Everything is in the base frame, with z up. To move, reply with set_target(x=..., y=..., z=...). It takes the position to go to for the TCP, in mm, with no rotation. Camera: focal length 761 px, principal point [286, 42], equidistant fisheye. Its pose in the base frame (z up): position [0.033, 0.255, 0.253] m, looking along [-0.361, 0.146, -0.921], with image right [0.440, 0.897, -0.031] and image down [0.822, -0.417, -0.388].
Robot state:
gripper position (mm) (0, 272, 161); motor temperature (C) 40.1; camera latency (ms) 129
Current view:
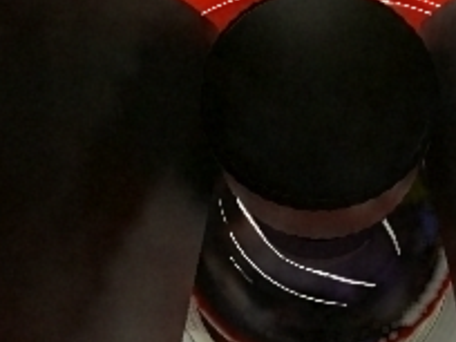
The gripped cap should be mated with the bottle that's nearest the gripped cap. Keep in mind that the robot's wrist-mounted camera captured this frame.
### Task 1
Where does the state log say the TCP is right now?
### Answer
(0, 272, 161)

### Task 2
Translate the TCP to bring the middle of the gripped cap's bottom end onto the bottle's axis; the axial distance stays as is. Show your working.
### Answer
Now at (0, 272, 161)
Move by (2, -1, 0)
x: 0 + 2 = 2
y: 272 - 1 = 271
z: 161 + 0 = 161
Answer: set_target(x=2, y=271, z=161)
